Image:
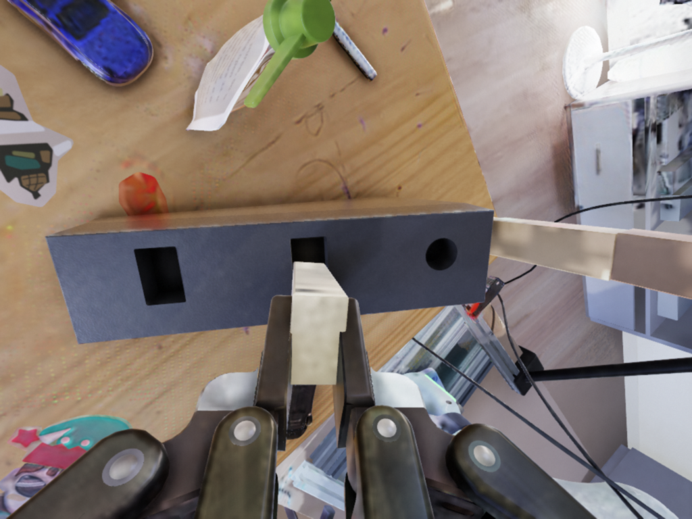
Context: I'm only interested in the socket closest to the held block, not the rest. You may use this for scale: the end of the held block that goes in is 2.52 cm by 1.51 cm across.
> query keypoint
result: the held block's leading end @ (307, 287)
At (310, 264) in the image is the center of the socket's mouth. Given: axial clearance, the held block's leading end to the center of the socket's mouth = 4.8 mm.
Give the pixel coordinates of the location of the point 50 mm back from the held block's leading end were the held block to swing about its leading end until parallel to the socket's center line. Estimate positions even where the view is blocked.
(315, 340)

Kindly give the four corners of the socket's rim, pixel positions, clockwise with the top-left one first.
(289, 238), (326, 236), (329, 289), (294, 292)

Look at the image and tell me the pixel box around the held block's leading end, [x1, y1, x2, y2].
[290, 261, 324, 312]

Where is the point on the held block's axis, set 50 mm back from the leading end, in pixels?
(313, 316)

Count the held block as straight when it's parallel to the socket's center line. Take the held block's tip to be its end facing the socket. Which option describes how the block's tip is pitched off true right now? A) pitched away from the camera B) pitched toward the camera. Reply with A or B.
A

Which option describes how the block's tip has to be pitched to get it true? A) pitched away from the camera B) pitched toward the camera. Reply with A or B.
B

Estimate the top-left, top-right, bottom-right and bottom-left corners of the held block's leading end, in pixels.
(293, 261), (324, 263), (320, 312), (290, 311)

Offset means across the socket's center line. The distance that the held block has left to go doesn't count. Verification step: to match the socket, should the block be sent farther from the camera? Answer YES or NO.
NO

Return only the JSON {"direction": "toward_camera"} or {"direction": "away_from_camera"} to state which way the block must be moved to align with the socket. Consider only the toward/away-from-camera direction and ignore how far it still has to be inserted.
{"direction": "toward_camera"}

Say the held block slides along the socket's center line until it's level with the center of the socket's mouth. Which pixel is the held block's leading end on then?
(306, 283)

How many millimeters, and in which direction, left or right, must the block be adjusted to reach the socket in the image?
3.3 mm, right

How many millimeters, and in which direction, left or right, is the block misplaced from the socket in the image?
3.3 mm, left

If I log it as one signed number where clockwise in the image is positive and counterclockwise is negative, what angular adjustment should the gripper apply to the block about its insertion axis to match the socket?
-8.1°

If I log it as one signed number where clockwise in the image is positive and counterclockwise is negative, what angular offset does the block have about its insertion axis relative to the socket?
8.1°

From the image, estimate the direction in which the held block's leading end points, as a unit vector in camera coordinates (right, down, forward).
[-0.16, -0.12, 0.98]
